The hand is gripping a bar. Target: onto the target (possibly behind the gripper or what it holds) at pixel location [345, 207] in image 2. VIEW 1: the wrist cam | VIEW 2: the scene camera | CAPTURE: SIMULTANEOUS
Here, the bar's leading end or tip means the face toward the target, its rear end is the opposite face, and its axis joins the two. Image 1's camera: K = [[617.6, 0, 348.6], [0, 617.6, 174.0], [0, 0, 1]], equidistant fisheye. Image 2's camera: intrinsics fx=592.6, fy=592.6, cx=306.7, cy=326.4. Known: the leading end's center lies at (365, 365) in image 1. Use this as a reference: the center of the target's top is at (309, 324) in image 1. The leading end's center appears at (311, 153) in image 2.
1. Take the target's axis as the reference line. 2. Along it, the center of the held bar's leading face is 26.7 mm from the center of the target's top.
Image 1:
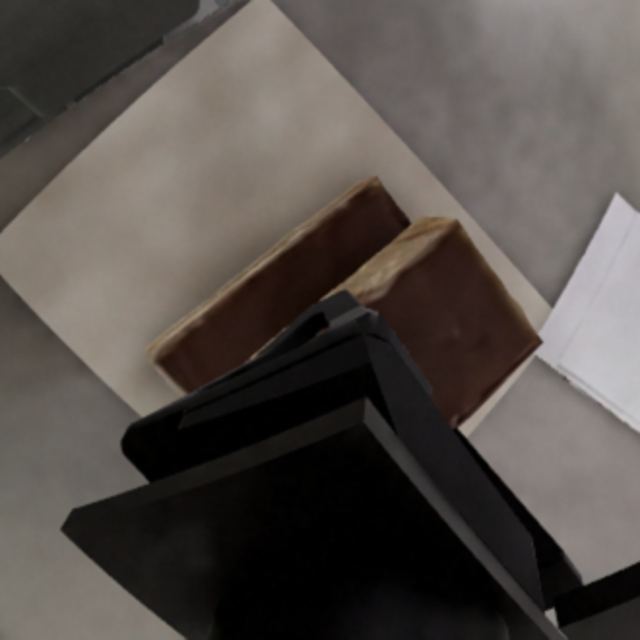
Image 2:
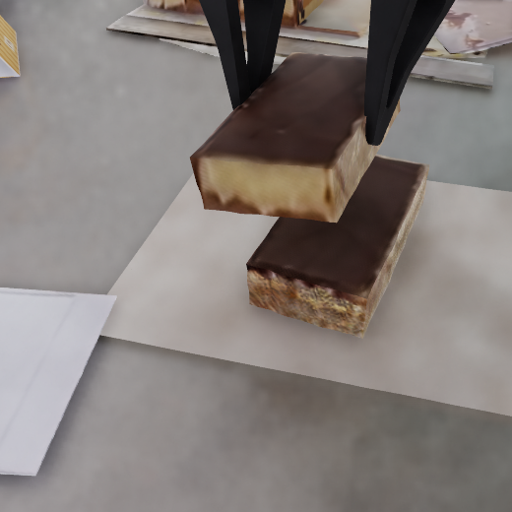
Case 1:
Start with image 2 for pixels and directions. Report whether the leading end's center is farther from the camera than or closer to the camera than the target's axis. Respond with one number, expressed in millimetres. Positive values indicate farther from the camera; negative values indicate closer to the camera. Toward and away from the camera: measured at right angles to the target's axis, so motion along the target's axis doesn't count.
1.3
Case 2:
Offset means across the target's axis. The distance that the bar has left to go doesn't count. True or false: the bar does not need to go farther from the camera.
True
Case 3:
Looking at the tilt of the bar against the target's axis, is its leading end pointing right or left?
right
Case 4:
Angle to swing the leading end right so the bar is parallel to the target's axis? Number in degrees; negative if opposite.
-7
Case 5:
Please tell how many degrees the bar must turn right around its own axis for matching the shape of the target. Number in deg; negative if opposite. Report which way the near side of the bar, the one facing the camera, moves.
0
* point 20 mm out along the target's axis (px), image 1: (322, 333)
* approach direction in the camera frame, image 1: [-0.28, 0.09, 0.96]
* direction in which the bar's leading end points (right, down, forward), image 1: [-0.37, 0.02, 0.93]
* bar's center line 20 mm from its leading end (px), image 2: (306, 110)
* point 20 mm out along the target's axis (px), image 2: (348, 170)
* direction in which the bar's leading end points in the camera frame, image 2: [0.11, 0.70, 0.71]
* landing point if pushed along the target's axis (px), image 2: (310, 204)
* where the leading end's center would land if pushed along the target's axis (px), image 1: (344, 350)
